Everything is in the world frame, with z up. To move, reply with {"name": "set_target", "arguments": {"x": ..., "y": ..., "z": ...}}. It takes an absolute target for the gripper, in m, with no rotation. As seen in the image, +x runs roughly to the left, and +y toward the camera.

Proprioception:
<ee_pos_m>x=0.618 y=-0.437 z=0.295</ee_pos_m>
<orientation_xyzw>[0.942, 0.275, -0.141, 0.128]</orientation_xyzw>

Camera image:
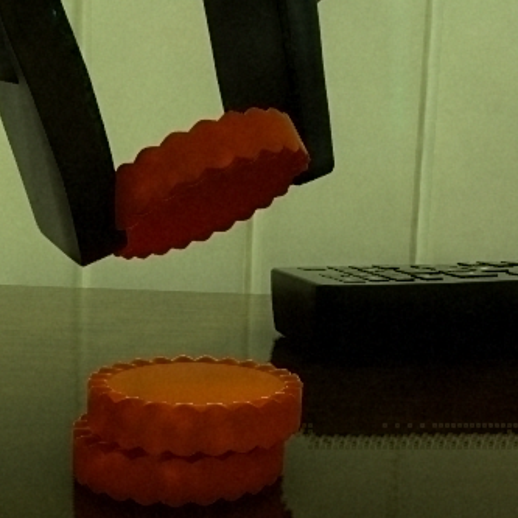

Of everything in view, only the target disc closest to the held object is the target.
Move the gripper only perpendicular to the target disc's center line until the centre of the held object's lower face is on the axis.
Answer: {"name": "set_target", "arguments": {"x": 0.620, "y": -0.437, "z": 0.295}}
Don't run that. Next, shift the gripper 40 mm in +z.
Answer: {"name": "set_target", "arguments": {"x": 0.618, "y": -0.437, "z": 0.335}}
